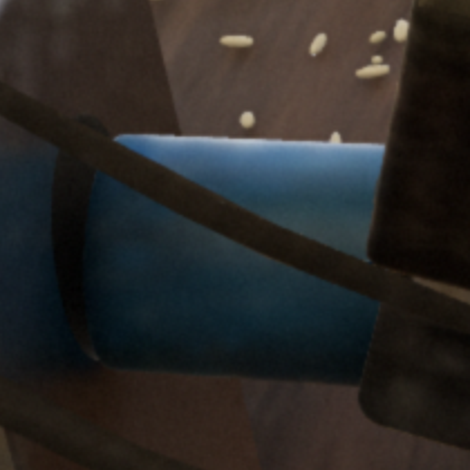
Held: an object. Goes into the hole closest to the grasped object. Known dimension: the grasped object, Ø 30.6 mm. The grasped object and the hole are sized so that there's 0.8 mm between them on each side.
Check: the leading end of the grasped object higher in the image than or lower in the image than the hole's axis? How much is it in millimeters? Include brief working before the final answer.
Leading end at (113, 251), hole at (94, 236)
Gap along the axis ≈ 2.4 mm
Pushed straight in, it lands at (95, 252)
Its miss has a component of 16.6 px down in the image
Scale that way ≈ 7.71 px/mm
Offset = 16.6 / 7.71 = 2.2 mm
So: Lower, 2.2 mm
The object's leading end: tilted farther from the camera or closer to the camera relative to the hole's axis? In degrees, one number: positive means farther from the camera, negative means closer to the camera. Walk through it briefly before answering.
Leading end at (113, 251)
10 mm back along its center line: (188, 256)
If it were straight, that would be at (187, 247)
The difference has a component of 1.5 px farther from the camera
At about 2.36 px/mm, that's 1.5 / 2.36 = 0.6 mm
Its back end leans asin(0.6 / 10) = 3° that way, so its leading end points closer to the camera
So: -3
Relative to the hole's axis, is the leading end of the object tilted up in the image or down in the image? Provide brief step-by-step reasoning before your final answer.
Leading end at (113, 251)
10 mm back along its center line: (188, 256)
If it were straight, that would be at (187, 247)
The difference has a component of 8.9 px down in the image
At about 7.81 px/mm, that's 8.9 / 7.81 = 1.1 mm
Its back end leans asin(1.1 / 10) = 6° that way, so its leading end points up in the image
So: Up
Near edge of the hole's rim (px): (51, 238)
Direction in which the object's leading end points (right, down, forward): [-0.93, -0.03, 0.37]
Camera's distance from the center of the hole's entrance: 39.1 cm
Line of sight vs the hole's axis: 71°
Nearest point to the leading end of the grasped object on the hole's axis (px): (111, 235)
